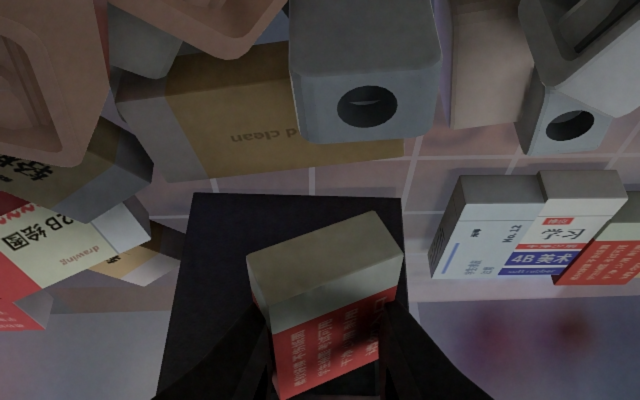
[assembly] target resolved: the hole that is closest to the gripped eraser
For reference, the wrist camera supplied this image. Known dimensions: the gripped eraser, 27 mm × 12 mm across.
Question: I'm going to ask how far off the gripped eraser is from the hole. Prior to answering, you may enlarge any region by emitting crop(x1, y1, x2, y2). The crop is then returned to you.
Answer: crop(220, 140, 480, 400)
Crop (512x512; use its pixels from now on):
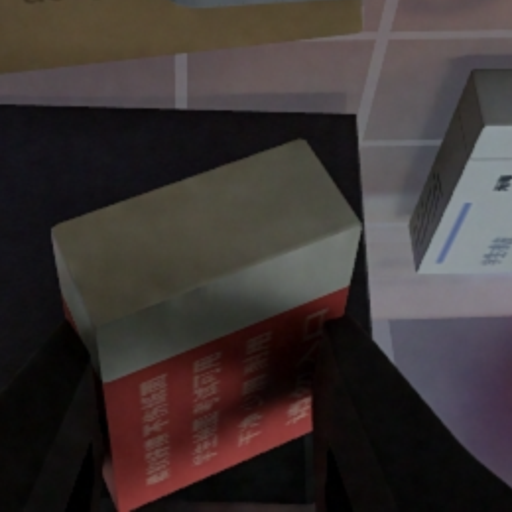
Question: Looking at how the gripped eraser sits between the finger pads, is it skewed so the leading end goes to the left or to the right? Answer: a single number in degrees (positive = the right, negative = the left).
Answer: 0.2
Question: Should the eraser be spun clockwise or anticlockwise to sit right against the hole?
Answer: clockwise
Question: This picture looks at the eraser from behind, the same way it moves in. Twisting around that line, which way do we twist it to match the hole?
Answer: Clockwise.
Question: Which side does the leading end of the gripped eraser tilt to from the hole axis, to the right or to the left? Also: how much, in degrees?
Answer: 0.9° right
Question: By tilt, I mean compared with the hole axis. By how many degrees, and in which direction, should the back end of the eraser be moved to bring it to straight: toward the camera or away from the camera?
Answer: 7.0°, toward the camera
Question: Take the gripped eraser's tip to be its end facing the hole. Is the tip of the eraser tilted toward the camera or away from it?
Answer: toward
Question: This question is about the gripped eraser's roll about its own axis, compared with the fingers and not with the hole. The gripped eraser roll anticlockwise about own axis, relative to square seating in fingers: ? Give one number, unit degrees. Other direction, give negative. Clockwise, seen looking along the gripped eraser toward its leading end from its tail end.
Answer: 25.7
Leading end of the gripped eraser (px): (202, 429)
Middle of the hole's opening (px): (195, 440)
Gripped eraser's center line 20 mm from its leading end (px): (204, 350)
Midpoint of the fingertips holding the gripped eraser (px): (211, 348)
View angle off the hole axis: 17.0°
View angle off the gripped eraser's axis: 24.5°
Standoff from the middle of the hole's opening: 4.1 mm
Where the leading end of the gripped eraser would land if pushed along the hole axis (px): (202, 439)
